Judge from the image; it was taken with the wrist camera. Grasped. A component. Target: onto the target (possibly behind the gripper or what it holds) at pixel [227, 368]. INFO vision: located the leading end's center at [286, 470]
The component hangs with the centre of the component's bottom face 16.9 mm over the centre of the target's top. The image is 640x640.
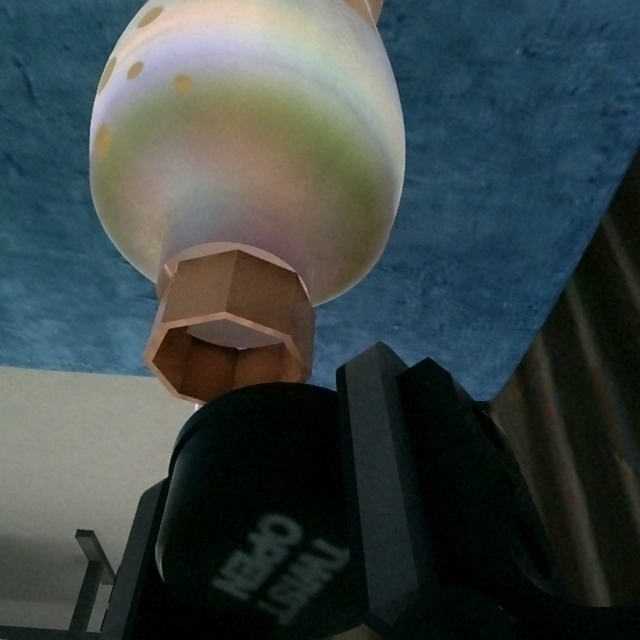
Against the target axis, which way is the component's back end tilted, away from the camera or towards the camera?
towards
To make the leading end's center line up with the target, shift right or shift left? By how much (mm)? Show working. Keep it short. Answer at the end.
Leading end at [286, 470], target at [227, 368]
Gap along the axis ≈ 16.9 mm
Pushed straight on, it lands at [294, 375]
Its miss has a component of 68.1 px right
Scale that way ≈ 6.15 px/mm
Offset = 68.1 / 6.15 = 11.1 mm
So: left, 11.1 mm
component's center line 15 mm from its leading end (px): [280, 561]
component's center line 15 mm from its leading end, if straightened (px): [276, 577]
